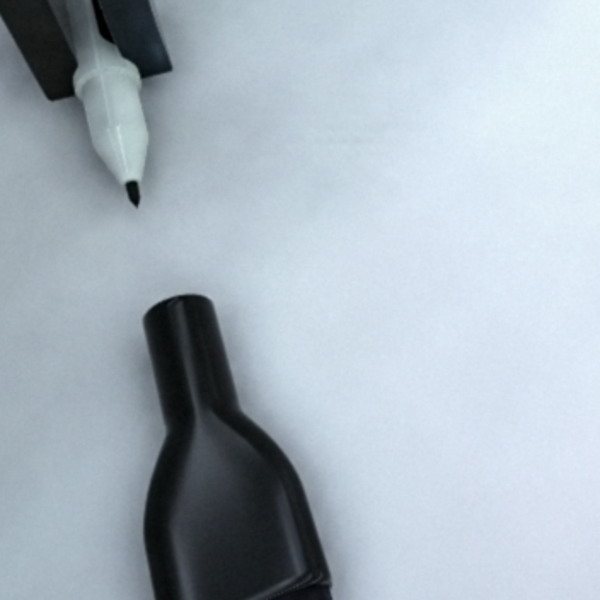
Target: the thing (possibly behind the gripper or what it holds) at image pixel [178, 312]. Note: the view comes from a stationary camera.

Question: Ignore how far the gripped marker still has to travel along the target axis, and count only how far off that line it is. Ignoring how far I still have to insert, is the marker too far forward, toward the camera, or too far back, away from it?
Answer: It's too far back.

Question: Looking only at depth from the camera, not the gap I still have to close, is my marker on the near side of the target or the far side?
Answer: It's on the far side.

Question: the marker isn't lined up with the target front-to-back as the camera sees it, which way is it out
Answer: back, away from the camera

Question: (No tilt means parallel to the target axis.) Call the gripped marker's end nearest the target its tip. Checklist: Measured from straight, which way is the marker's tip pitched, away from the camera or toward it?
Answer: The tip is pitched 3° away from the camera.

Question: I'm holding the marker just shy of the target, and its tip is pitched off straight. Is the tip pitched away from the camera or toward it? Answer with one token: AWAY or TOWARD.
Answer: AWAY

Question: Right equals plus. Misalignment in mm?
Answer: -2.3 mm
